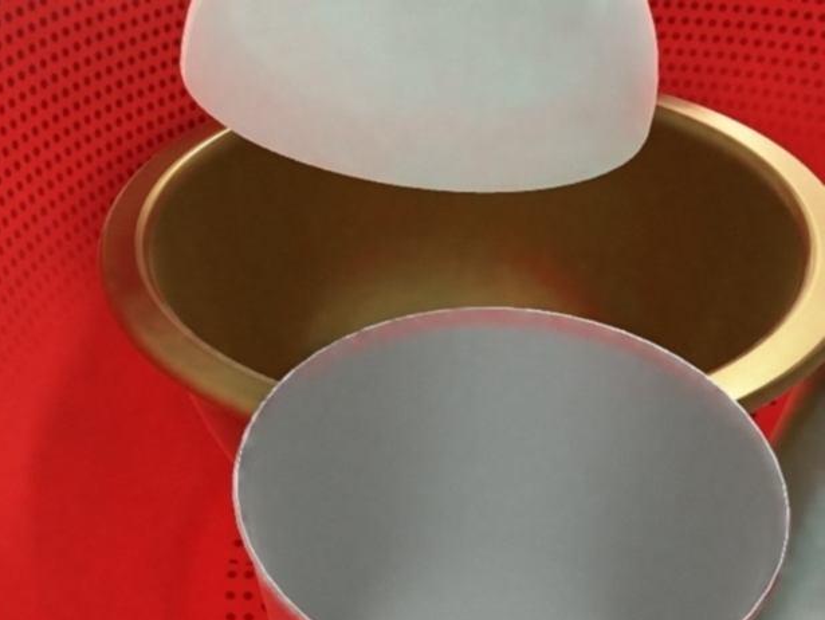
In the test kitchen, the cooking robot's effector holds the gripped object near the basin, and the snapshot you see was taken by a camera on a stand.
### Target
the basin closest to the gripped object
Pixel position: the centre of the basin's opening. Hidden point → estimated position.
(463, 206)
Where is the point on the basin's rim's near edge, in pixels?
(466, 416)
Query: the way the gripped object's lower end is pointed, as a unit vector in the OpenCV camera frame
[-0.10, 0.79, 0.61]
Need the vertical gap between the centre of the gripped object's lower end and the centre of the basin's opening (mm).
25.5
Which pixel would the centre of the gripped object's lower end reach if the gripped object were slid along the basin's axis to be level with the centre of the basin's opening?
(412, 171)
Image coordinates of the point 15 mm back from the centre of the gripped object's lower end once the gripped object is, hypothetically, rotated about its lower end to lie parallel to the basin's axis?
(414, 30)
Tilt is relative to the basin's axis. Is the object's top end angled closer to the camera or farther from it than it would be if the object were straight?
It's angled farther from the camera.
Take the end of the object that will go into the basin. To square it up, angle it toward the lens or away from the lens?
Away from the lens
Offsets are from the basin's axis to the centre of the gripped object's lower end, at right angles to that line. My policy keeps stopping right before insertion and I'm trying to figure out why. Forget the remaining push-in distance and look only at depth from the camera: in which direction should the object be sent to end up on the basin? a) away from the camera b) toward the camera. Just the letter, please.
b
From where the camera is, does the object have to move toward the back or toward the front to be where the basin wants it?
front
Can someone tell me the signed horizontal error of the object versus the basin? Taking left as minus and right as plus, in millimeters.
-14.2 mm
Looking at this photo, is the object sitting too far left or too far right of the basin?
It's sitting too far left.
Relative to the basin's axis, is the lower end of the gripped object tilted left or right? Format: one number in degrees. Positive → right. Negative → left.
-8.6
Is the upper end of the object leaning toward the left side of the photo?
No
